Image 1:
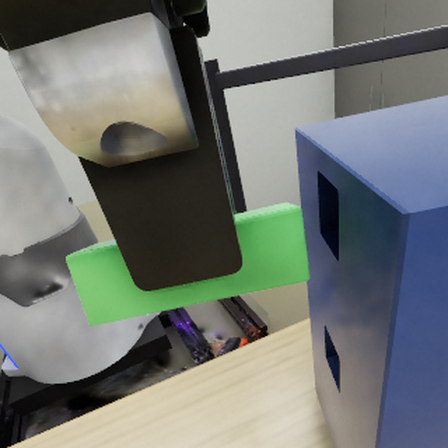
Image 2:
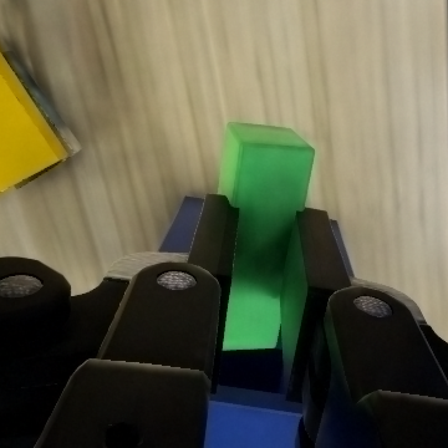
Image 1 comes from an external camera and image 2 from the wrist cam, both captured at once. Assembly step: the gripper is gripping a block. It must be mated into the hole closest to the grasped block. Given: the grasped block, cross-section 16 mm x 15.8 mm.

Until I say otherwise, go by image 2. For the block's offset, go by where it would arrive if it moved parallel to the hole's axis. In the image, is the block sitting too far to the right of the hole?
No
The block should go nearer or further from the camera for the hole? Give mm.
Nearer, 1.4 mm.
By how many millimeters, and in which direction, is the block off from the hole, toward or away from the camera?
1.4 mm away from the camera
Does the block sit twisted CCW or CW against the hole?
It sits twisted 16° CCW.
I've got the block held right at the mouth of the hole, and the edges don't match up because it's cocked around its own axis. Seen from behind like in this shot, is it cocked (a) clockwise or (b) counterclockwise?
b
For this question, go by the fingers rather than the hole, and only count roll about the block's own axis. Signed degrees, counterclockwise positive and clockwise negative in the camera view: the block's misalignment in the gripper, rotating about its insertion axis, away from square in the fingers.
14°
